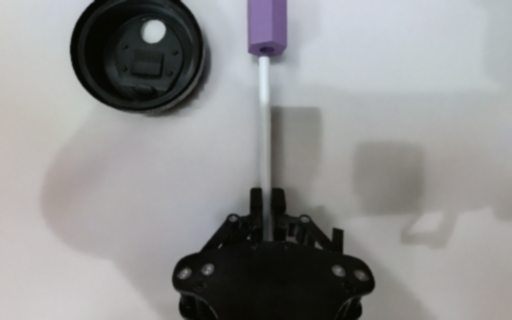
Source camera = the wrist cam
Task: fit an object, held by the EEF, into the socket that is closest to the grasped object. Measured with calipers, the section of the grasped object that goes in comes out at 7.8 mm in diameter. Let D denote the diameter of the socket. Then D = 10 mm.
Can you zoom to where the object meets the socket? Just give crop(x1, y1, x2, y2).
crop(210, 0, 310, 100)
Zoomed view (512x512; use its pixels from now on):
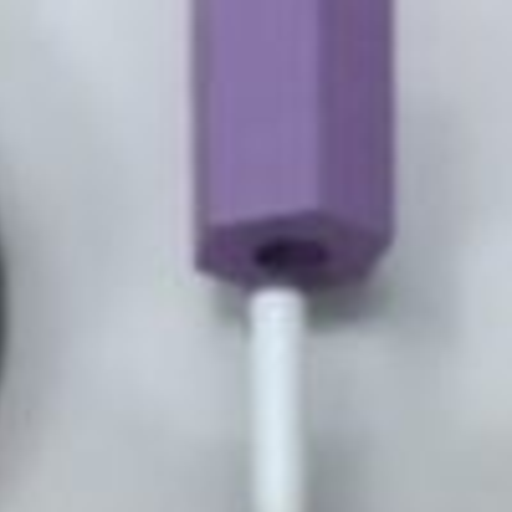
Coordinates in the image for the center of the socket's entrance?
(291, 256)
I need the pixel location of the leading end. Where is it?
(276, 299)
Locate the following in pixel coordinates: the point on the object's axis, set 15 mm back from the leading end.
(277, 412)
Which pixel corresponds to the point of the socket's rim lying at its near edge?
(291, 239)
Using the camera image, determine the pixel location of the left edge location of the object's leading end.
(248, 300)
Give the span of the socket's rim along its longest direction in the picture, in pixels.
76
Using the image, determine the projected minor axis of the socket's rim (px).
32
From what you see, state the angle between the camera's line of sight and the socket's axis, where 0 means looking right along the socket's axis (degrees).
67
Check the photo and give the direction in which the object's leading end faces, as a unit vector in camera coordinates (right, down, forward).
[-0.01, -1.00, -0.04]
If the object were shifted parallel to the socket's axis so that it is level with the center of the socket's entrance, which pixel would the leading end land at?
(276, 267)
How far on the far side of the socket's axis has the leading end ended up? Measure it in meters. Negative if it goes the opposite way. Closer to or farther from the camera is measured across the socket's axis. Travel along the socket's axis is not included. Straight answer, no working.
0.0034
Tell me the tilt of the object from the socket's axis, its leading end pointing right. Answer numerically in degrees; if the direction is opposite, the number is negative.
0
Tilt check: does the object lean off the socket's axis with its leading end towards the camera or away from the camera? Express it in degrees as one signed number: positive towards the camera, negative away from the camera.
2
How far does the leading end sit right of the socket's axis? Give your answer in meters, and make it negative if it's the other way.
-0.0020
